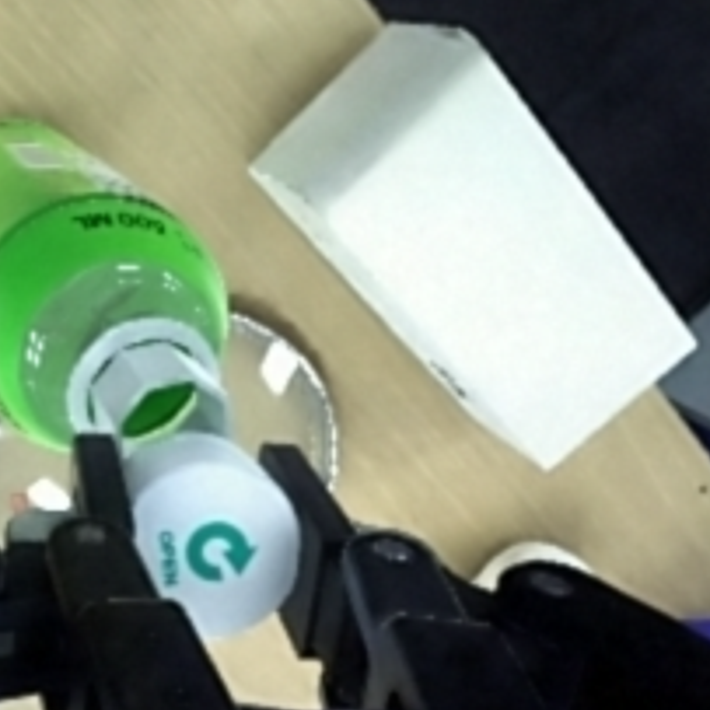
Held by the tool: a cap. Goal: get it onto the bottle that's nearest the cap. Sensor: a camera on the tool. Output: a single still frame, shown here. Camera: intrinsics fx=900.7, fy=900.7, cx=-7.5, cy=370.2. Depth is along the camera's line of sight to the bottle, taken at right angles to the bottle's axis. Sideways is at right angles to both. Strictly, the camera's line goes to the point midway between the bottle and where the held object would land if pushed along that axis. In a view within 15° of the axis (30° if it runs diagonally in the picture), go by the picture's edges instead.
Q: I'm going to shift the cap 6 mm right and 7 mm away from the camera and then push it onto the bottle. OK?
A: Not yet. That move goes the wrong way. Tilt the cap's rear end 17 degrees away from the camera, pivoting on its leading end. Shift the cap 6 mm right and 7 mm towards the camera. Then slide it straight on.
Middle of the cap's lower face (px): (186, 512)
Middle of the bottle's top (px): (174, 433)
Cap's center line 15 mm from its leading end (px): (203, 540)
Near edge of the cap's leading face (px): (140, 445)
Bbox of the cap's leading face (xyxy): [103, 431, 269, 590]
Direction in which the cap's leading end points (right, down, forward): [0.03, -0.15, 0.99]
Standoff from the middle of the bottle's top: 13 mm
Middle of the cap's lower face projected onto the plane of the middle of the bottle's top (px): (163, 477)
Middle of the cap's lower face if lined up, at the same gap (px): (198, 465)
